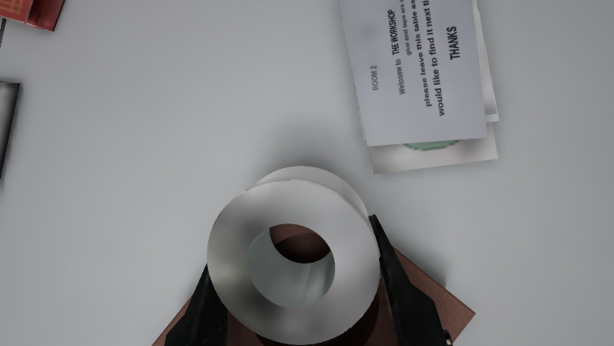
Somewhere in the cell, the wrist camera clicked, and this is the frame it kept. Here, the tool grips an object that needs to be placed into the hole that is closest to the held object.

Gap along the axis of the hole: 8.5 mm

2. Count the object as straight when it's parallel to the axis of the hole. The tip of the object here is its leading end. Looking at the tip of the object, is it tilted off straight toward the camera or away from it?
Toward
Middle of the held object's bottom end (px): (302, 231)

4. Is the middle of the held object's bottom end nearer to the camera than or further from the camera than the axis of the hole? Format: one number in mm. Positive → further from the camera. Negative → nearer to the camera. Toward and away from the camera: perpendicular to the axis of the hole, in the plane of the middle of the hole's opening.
-33.4

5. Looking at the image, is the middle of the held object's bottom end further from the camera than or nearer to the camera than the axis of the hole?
Nearer

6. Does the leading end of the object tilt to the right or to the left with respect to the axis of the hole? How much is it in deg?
2° right

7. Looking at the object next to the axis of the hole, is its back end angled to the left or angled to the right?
Left
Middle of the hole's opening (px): (312, 300)
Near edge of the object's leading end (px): (311, 166)
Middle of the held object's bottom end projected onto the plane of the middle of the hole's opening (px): (303, 229)
